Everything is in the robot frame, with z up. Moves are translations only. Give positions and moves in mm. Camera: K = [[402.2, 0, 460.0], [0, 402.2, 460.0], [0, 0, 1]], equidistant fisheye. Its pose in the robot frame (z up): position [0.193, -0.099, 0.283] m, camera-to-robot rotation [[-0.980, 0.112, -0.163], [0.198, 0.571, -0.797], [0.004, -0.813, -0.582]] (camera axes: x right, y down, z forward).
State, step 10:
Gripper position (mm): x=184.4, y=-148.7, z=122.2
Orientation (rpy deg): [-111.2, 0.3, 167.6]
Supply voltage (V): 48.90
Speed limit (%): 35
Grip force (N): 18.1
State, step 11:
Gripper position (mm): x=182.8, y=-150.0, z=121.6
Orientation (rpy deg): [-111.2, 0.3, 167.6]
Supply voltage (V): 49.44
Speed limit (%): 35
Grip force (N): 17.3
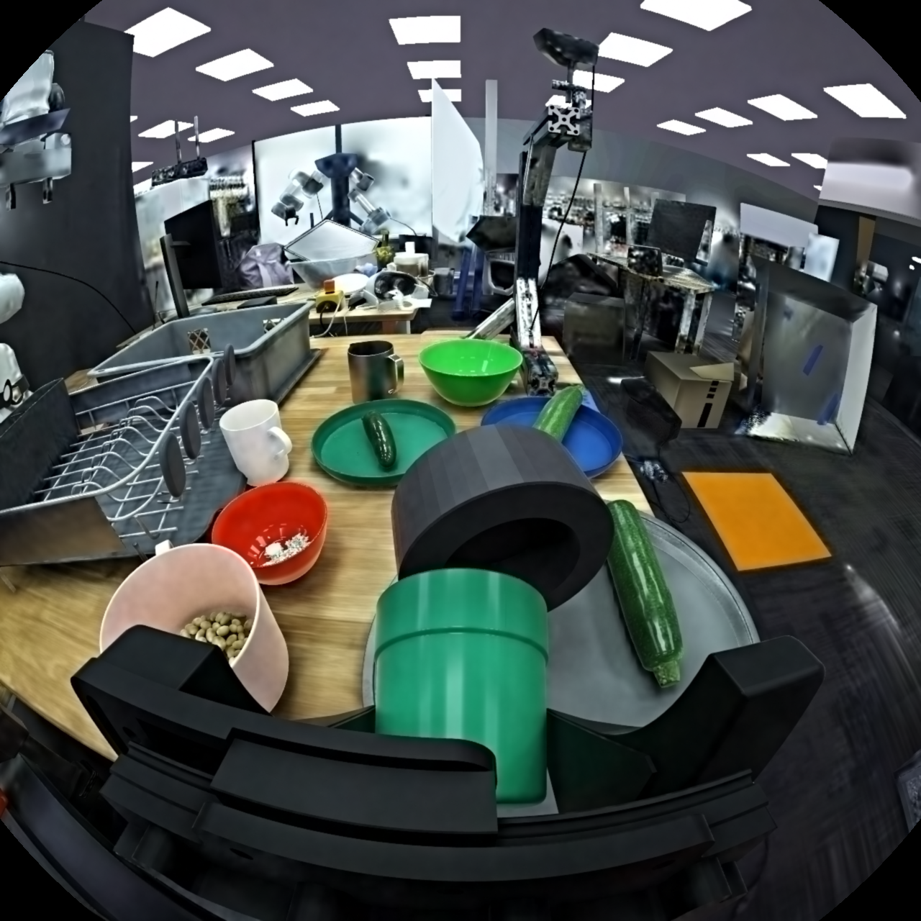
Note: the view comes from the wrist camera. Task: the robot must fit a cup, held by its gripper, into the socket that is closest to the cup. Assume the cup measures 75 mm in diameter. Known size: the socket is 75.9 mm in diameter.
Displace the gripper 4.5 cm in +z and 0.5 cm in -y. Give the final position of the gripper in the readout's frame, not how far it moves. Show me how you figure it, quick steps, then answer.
Now at x=182.8, y=-150.0, z=121.6
Move by x=0.0, y=-5.0, z=45.0
x: 182.8 + 0.0 = 182.8
y: -150.0 - 5.0 = -155.0
z: 121.6 + 45.0 = 166.6
So: x=182.8, y=-155.0, z=166.6
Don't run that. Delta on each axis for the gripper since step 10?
x=-1.6, y=-1.3, z=-0.6
